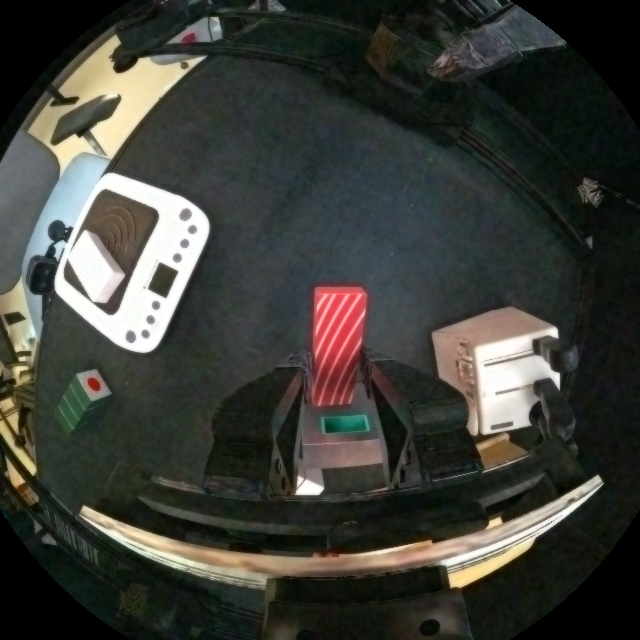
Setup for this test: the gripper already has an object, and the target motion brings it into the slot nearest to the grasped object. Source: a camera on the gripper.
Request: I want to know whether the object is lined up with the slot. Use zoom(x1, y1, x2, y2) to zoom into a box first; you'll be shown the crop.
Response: zoom(220, 280, 440, 500)
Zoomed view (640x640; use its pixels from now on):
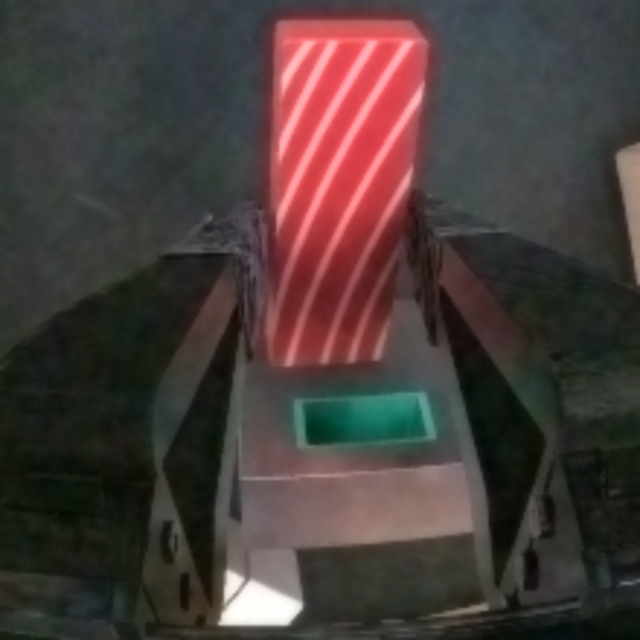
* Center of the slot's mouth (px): (364, 420)
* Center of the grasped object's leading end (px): (324, 349)
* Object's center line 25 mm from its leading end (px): (332, 262)
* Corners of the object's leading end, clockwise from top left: (265, 336), (374, 329), (383, 361), (269, 368)
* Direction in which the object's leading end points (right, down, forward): [-0.04, 0.89, 0.46]
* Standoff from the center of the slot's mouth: 14 mm
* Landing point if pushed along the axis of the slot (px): (320, 386)
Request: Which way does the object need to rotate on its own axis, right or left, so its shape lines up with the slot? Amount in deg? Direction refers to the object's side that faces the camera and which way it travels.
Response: 2 deg left
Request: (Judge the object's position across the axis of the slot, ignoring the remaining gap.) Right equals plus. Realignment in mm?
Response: 11 mm
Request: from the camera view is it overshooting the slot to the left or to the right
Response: to the left
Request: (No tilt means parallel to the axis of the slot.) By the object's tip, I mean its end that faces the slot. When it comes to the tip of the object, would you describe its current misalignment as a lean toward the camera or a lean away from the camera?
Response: Toward
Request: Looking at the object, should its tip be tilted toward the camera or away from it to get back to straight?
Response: away
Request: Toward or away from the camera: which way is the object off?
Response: Away from the camera
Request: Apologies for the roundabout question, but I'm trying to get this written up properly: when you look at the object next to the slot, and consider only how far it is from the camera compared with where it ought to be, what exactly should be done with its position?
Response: Move it closer to the camera
